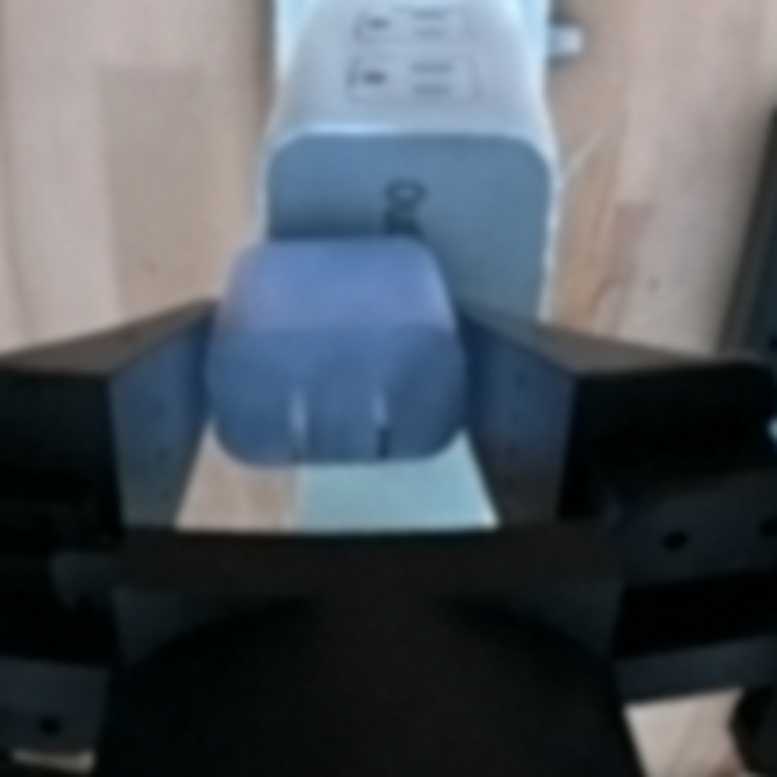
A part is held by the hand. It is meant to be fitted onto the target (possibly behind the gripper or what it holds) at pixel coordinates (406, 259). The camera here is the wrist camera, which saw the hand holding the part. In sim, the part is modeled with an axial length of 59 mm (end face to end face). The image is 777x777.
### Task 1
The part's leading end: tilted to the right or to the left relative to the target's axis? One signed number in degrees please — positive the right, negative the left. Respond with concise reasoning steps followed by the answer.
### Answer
Leading end at (332, 301)
50 mm back along its center line: (338, 420)
If it were straight, that would be at (308, 466)
The difference has a component of 26.6 px to the right
At about 6.34 px/mm, that's 26.6 / 6.34 = 4.2 mm
Its back end leans asin(4.2 / 50) = 5° that way, so its leading end points to the left
So: -5
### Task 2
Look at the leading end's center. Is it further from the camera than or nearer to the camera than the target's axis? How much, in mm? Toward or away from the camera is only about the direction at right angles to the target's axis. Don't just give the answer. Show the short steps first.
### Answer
Leading end at (332, 301), target at (406, 259)
Gap along the axis ≈ 7.1 mm
Pushed straight on, it lands at (335, 282)
Its miss has a component of 28.4 px further from the camera
Scale that way ≈ 4.07 px/mm
Offset = 28.4 / 4.07 = 7.0 mm
So: further, 7.0 mm
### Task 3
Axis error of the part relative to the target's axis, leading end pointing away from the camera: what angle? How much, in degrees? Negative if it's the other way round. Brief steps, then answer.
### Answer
Leading end at (332, 301)
50 mm back along its center line: (338, 420)
If it were straight, that would be at (308, 466)
The difference has a component of 44.6 px nearer to the camera
At about 4.55 px/mm, that's 44.6 / 4.55 = 9.8 mm
Its back end leans asin(9.8 / 50) = 11° that way, so its leading end points further from the camera
So: 11
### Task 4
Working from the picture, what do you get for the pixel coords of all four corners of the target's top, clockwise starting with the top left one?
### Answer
(254, 123), (564, 127), (541, 375), (265, 369)
